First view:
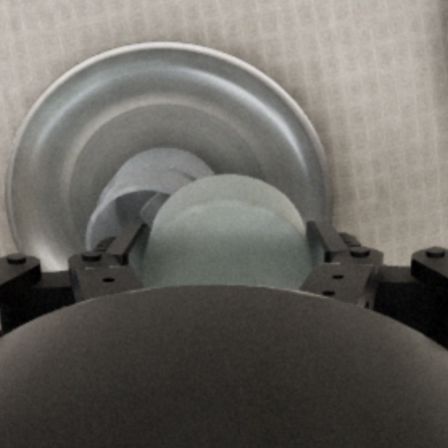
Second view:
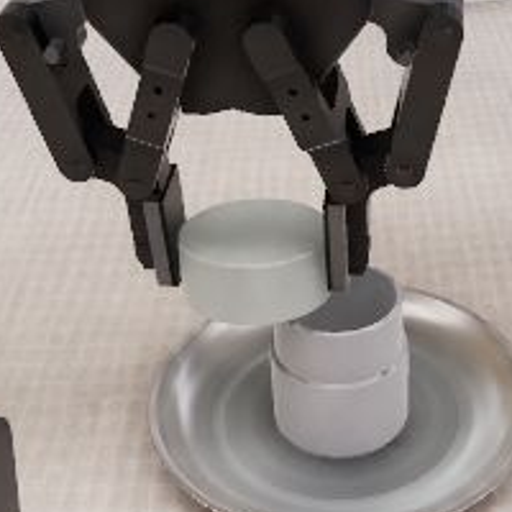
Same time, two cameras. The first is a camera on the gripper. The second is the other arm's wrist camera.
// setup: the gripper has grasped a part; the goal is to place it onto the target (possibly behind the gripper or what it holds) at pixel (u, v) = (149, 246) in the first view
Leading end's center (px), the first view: (228, 245)
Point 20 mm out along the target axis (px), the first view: (140, 269)
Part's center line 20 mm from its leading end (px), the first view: (227, 275)
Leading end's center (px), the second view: (258, 286)
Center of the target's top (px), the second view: (337, 295)
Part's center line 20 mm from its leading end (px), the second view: (255, 234)
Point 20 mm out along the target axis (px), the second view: (335, 246)
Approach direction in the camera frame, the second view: [0.03, 0.87, 0.50]
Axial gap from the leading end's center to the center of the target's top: 4.0 mm
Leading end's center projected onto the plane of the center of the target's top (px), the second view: (259, 296)
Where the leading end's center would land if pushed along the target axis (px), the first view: (228, 240)

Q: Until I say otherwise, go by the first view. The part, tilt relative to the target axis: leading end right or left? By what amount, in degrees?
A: Left, 1.7°

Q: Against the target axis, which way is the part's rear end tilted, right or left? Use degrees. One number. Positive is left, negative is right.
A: -1.7

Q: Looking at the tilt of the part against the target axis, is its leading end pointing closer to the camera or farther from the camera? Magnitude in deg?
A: Closer, 6.0°

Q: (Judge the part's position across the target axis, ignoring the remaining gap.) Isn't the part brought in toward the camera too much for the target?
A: Yes

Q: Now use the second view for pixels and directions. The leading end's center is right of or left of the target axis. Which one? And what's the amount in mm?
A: Left, 26.9 mm

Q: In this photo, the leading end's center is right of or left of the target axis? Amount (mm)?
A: Left, 26.9 mm

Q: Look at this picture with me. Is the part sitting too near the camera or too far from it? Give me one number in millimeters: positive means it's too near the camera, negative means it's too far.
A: -2.1 mm

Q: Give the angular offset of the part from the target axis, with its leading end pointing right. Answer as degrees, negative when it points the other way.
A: -0.7
